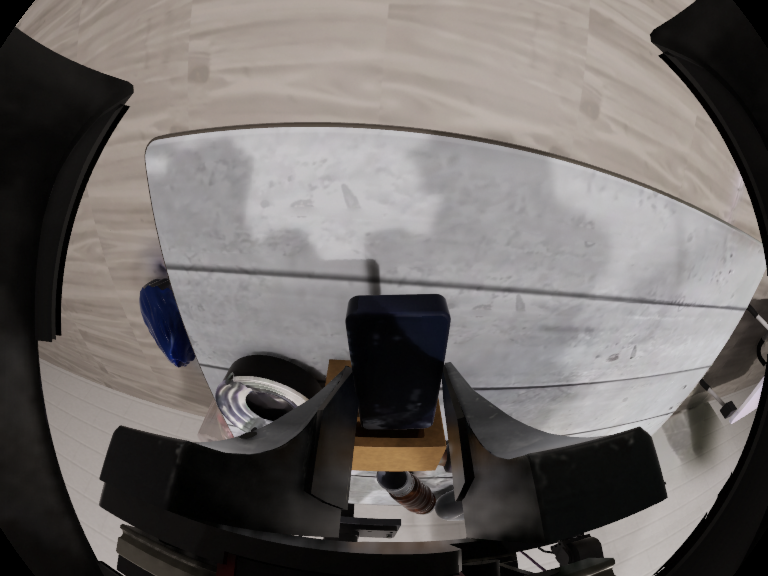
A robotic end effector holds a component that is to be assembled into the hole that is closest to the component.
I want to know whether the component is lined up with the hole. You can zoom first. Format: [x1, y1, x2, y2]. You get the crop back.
[290, 250, 550, 510]
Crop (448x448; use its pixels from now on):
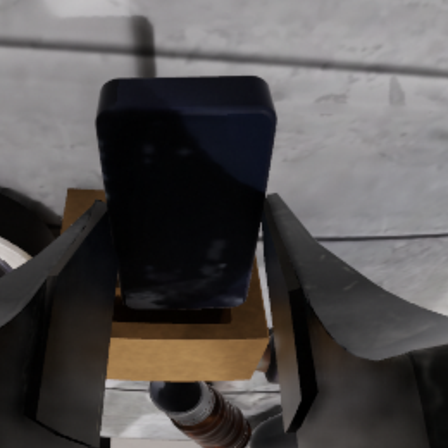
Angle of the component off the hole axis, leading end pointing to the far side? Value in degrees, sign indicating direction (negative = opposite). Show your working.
If it were straight, the component would be seen about 34° from end-on
It's seen about 30° from end-on
Its back end leans 34 - 30 = 4° to the near side, so its leading end points to the far side
So: +4
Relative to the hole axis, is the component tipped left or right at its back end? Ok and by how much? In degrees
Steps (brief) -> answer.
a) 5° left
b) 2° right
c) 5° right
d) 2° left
Leading end at (184,294)
50 mm back along its center line: (185,199)
If it were straight, that would be at (202,193)
The difference has a component of 15.9 px left
At about 3.72 px/mm, that's 15.9 / 3.72 = 4.3 mm
Its back end leans asin(4.3 / 50) = 5° that way, so its leading end points right
So: a
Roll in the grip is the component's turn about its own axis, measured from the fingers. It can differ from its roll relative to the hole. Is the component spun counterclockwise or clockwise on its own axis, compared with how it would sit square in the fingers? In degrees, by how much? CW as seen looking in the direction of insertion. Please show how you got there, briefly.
Across its leading end, its midline runs from (128,294) to (240,292)
Square in the fingers, that would run from (128,292) to (240,293)
So it's rolled about 2° counterclockwise
So: 2° counterclockwise
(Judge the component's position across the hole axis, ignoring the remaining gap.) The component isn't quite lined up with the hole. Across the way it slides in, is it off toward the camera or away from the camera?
away
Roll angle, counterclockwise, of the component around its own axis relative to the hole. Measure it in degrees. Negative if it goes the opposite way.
-1
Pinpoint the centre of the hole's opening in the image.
(170,306)
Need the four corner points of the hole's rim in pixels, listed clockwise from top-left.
(109,287), (228,290), (232,323), (107,321)
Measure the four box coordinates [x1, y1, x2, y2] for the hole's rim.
[107, 287, 232, 323]
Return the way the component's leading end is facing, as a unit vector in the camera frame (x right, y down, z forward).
[0.02, 0.82, 0.58]
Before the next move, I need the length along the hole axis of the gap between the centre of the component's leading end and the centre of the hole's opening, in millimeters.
4.6
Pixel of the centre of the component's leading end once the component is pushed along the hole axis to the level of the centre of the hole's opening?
(182,301)
